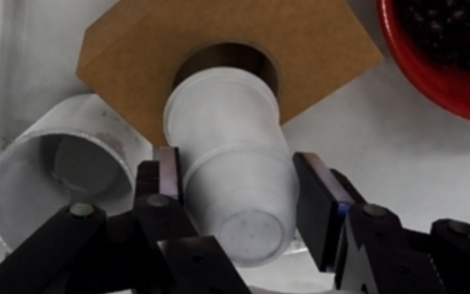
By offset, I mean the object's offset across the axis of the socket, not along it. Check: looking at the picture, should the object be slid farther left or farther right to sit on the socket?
Farther right

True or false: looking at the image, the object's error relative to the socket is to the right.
False

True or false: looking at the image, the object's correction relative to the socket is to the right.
True

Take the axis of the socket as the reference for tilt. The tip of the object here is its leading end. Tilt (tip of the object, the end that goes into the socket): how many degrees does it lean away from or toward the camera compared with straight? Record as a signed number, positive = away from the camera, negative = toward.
7°

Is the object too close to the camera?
Yes.

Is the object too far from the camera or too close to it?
Too close to the camera, by 5.2 mm.

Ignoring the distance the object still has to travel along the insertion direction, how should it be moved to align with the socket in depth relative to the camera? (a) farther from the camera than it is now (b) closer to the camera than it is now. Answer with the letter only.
a
